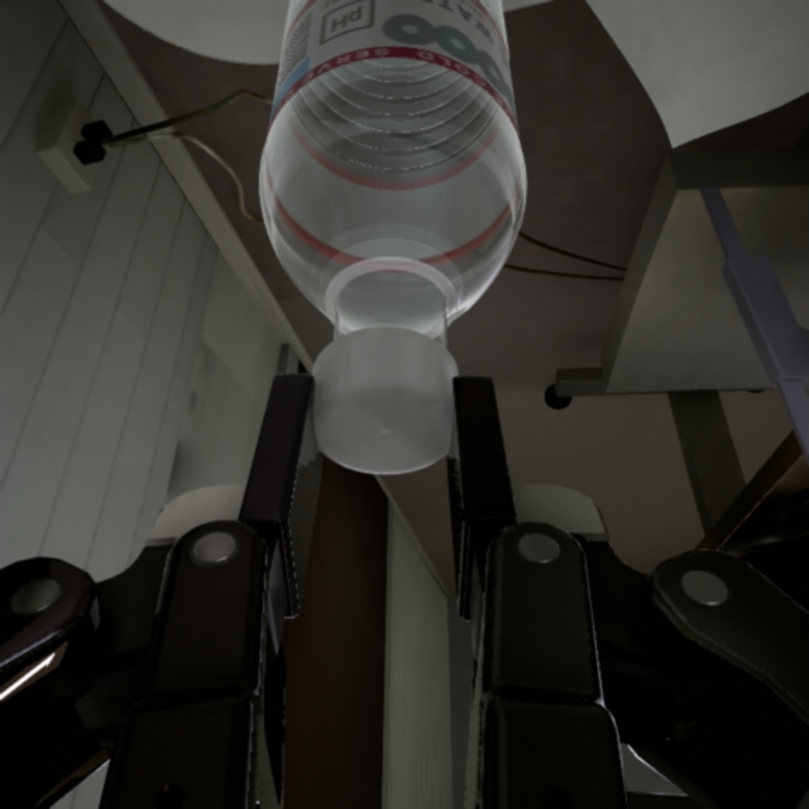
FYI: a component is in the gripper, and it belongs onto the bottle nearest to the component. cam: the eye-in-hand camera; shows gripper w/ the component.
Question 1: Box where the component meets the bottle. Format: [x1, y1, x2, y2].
[260, 120, 670, 530]
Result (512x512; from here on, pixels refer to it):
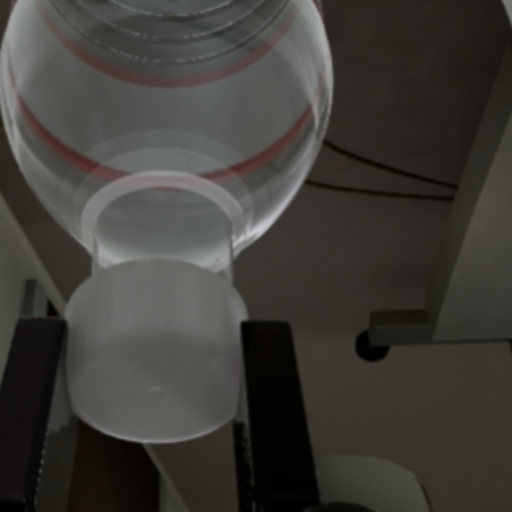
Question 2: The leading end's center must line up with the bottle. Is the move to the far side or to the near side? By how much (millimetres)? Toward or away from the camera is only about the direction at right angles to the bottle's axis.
Far side, 7.1 mm
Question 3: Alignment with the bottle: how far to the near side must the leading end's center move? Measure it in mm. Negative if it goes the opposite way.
-7.1
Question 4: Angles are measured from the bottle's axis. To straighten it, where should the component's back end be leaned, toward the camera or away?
It should be leaned away from the camera.
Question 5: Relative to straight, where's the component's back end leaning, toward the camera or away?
It's leaning toward the camera.
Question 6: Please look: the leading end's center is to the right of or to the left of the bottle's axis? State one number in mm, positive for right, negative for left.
-0.8
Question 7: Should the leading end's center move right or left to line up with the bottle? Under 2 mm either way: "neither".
neither
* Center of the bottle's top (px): [163, 236]
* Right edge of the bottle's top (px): [246, 238]
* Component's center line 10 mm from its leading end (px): [156, 377]
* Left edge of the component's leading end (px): [64, 323]
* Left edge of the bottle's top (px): [79, 233]
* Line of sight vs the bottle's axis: 49°
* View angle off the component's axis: 48°
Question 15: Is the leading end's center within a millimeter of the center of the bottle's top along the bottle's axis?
No
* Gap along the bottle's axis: 23.7 mm
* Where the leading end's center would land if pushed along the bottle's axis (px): [159, 207]
